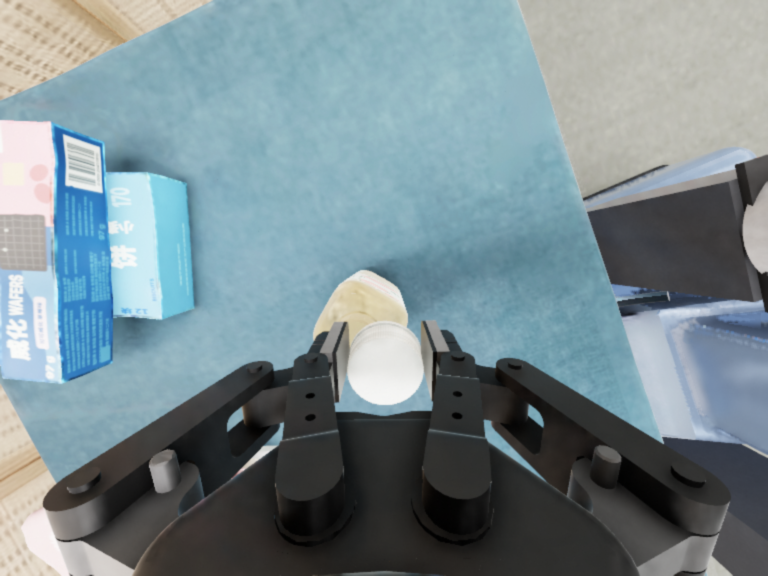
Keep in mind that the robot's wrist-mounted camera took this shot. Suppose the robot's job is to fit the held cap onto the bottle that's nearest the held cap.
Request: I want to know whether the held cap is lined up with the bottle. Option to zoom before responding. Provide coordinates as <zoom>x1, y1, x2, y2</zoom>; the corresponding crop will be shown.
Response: <zoom>270, 230, 480, 440</zoom>
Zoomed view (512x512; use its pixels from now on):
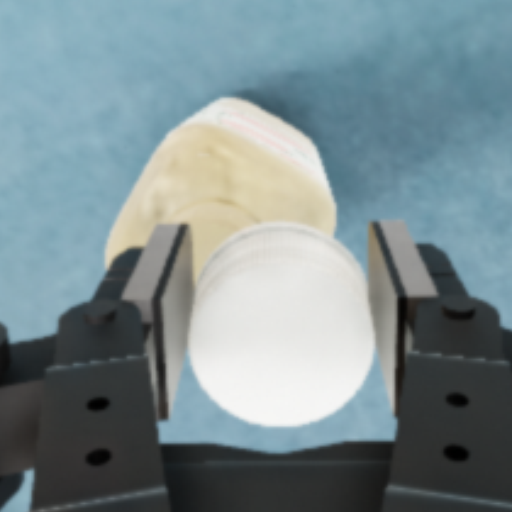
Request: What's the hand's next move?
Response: Tilt the held cap's tail end 8° toward the camera, pivoting on its leading end. Shift the held cap 17.7 mm left and 3.3 mm away from the camera. Then push it straight on.
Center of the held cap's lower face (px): (281, 303)
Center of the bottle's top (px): (205, 283)
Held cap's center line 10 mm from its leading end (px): (281, 325)
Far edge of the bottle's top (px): (193, 348)
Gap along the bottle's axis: 14.7 mm
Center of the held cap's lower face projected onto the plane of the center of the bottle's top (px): (281, 283)
